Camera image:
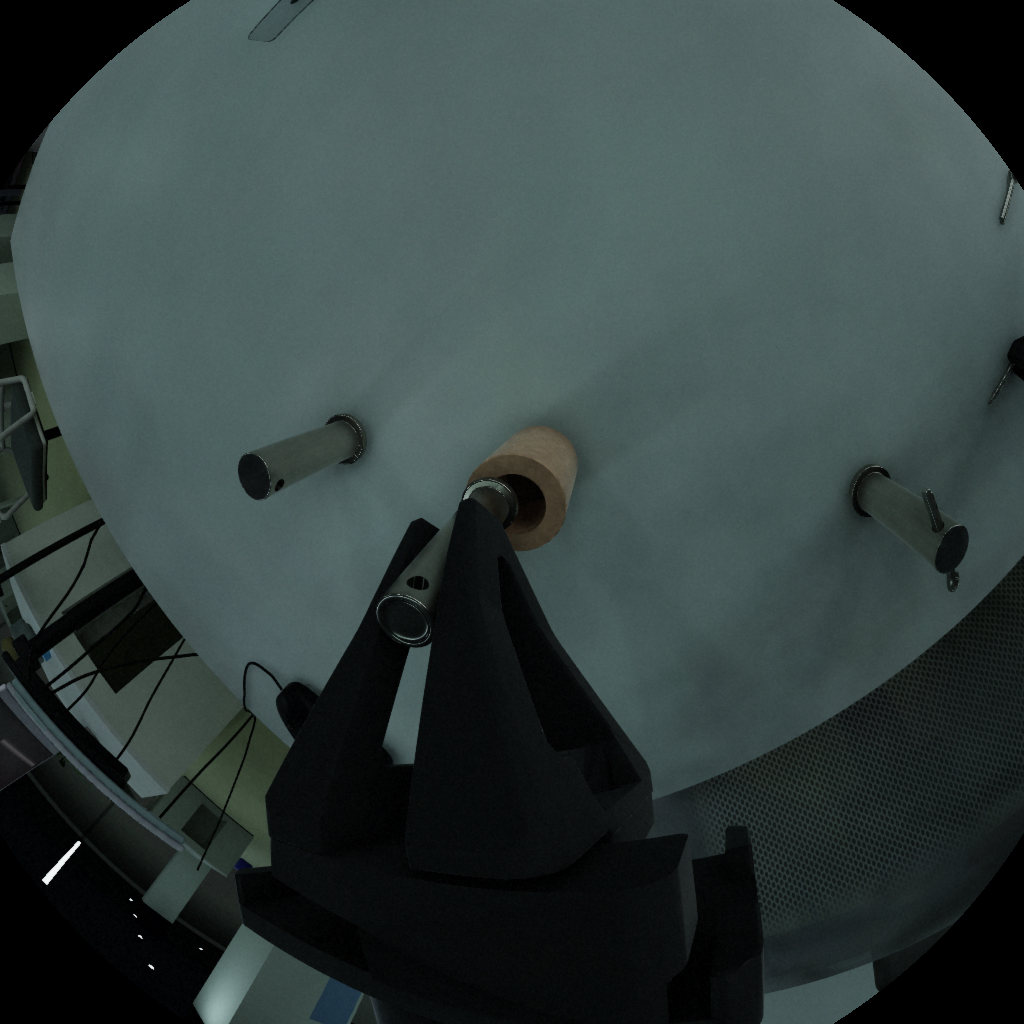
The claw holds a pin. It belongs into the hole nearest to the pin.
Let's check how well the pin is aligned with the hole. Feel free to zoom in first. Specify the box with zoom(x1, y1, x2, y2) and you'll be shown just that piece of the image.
zoom(390, 450, 590, 650)
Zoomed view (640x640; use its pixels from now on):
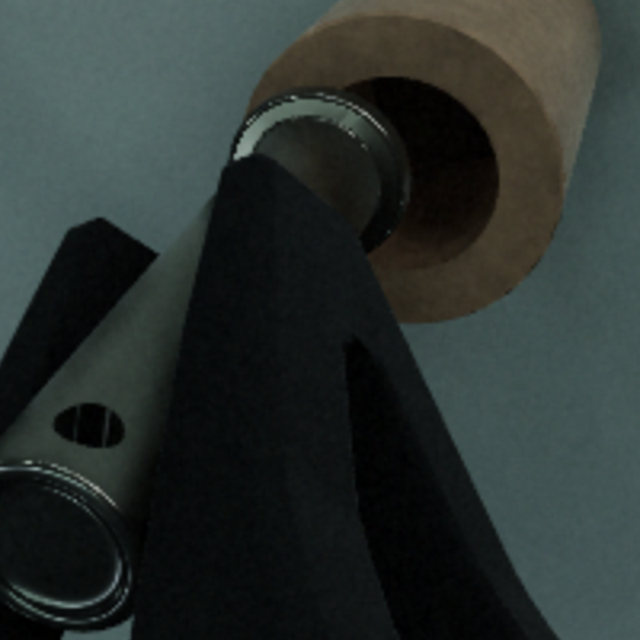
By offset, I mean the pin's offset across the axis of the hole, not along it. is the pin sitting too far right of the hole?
no
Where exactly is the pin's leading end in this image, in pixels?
[322, 170]
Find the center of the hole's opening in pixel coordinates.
[396, 175]
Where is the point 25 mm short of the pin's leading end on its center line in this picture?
[242, 279]
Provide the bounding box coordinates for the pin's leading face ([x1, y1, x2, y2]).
[235, 83, 411, 254]
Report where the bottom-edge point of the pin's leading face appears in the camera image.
[324, 254]
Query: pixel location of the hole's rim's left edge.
[297, 168]
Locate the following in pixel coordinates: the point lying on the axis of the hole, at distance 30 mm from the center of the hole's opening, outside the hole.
[313, 311]
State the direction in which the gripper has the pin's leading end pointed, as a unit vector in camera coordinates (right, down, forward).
[0.21, -0.37, 0.90]
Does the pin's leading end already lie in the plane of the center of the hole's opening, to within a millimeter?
yes
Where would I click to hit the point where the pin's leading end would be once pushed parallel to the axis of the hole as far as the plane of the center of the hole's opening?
[323, 169]
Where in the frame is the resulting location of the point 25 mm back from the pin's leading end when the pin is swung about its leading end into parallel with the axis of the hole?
[242, 276]
